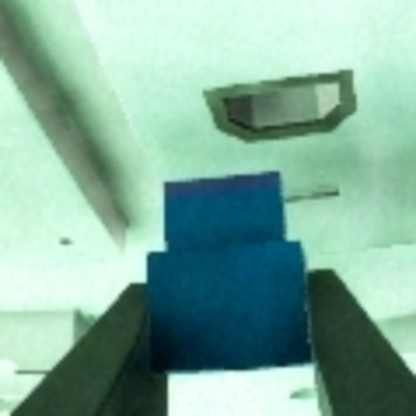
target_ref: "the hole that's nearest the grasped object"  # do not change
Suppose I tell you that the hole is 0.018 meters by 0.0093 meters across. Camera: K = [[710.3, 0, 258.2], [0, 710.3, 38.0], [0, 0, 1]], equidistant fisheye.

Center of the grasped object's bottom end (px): (225, 184)
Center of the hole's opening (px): (282, 110)
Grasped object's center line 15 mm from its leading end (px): (231, 286)
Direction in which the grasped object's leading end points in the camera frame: [-0.07, -0.87, 0.48]
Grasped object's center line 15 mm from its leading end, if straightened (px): (227, 278)
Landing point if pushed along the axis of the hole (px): (223, 98)
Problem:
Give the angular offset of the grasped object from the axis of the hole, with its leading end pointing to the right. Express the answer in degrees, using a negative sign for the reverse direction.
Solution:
-1
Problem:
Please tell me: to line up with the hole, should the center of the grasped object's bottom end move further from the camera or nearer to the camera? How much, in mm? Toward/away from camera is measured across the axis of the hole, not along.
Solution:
Further, 3.6 mm
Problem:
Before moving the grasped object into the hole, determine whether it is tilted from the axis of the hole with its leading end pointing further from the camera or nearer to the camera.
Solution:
Nearer
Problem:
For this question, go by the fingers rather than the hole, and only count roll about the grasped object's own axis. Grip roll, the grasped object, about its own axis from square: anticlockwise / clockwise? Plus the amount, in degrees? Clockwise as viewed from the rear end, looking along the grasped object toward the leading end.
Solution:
Anticlockwise, 2°
